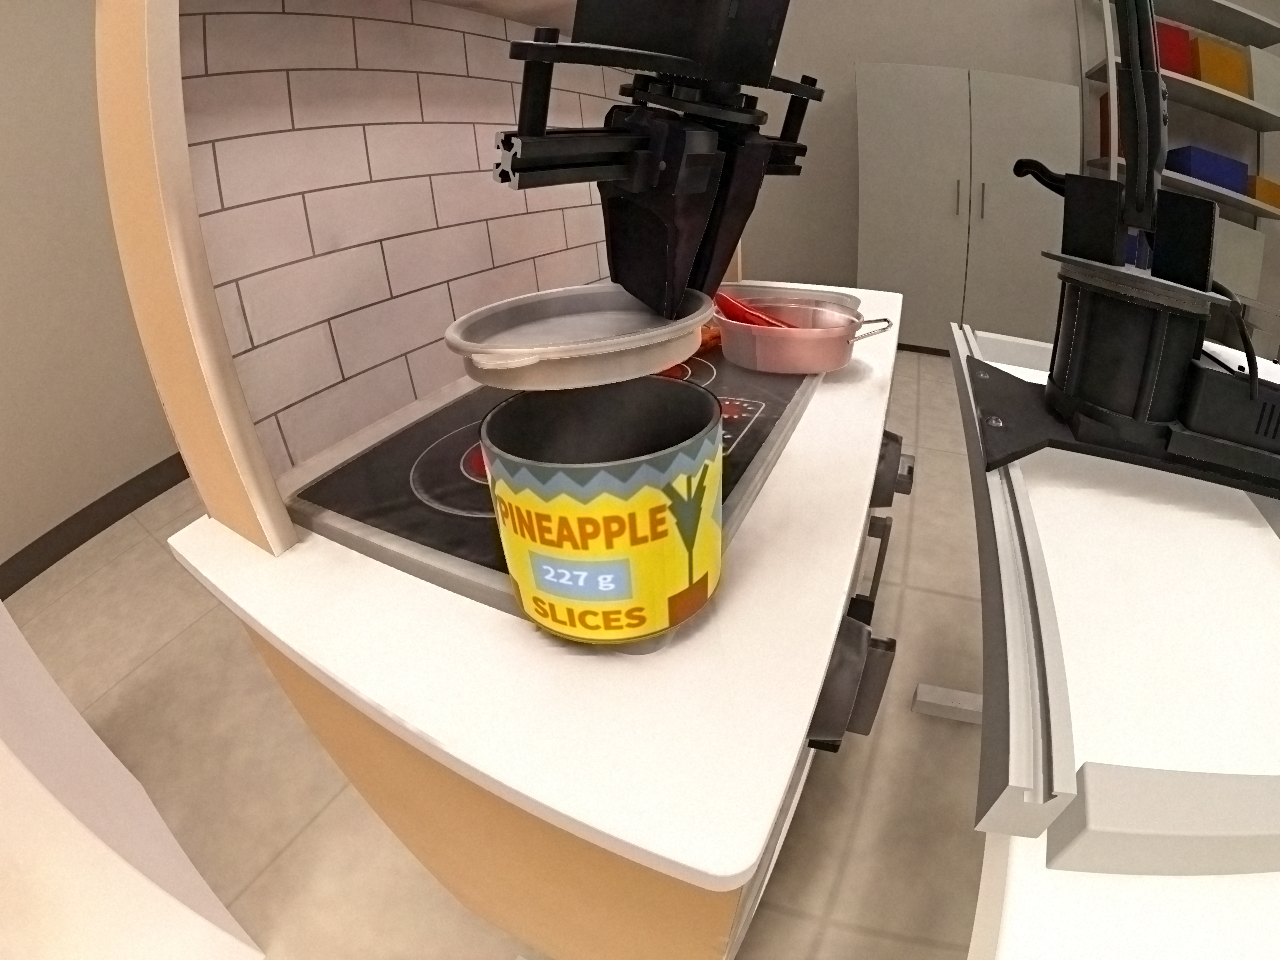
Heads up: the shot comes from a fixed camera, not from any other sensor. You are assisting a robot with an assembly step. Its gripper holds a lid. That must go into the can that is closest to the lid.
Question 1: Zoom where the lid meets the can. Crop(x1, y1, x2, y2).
crop(360, 250, 820, 710)
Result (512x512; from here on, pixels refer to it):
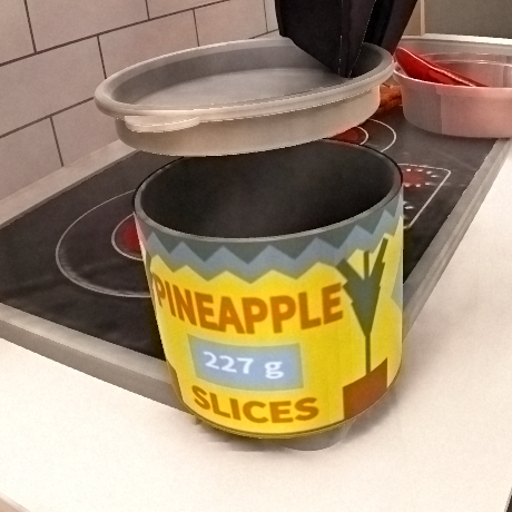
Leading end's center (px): [247, 108]
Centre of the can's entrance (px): [266, 179]
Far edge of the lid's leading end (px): [245, 78]
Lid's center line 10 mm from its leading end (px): [242, 64]
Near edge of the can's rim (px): [273, 235]
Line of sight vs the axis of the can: 69°
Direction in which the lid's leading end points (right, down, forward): [0.08, 0.86, 0.50]
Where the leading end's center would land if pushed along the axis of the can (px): [255, 182]
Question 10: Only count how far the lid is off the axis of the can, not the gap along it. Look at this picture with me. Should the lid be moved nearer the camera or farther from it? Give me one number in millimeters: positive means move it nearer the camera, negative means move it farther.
-1.1 mm
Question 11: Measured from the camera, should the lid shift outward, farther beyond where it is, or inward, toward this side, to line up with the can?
Outward
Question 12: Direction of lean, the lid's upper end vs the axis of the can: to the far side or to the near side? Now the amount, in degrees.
1° to the near side
